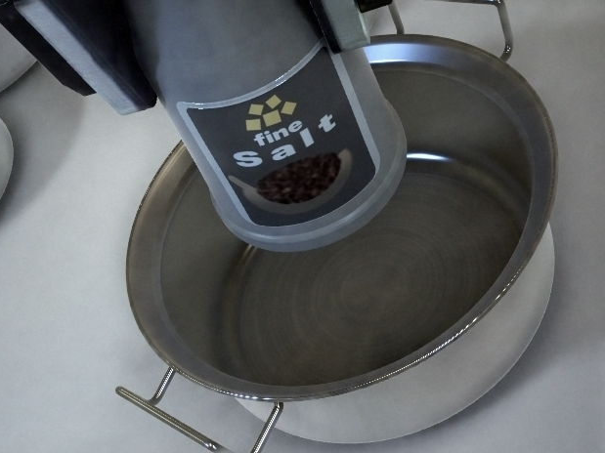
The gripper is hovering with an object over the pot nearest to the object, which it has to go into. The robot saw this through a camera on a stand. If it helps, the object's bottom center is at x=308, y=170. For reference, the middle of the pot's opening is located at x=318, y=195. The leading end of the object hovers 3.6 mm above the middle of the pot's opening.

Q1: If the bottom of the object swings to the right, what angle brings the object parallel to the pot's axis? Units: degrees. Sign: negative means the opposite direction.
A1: 3
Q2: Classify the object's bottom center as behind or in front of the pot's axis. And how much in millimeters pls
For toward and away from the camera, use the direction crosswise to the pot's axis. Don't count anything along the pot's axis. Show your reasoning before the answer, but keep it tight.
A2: Bottom at x=308, y=170, pot at x=318, y=195
Gap along the axis ≈ 3.6 mm
Pushed straight in, it lands at x=314, y=180
Its miss has a component of 15.2 px away from the viewer
Scale that way ≈ 3.07 px/mm
Offset = 15.2 / 3.07 = 5.0 mm
Answer: 5.0 mm behind
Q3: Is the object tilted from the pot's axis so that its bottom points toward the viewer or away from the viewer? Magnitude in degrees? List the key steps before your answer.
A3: If it were straight, the object would be seen about 47° from end-on
It's seen about 42° from end-on
Its top leans 47 - 42 = 5° toward the viewer, so its bottom points away from the viewer
Answer: 5° away
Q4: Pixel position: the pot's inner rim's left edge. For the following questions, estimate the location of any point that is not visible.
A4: x=134, y=304
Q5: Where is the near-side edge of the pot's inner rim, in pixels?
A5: x=413, y=358
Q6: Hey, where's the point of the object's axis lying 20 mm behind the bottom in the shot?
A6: x=279, y=112
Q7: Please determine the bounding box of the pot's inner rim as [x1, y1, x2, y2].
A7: [131, 37, 550, 393]
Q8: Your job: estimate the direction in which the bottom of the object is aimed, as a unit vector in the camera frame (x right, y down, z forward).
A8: [0.37, 0.50, 0.78]
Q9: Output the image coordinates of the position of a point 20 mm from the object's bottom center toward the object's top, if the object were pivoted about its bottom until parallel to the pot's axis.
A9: x=273, y=110
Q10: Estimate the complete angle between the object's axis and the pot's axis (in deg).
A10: 5
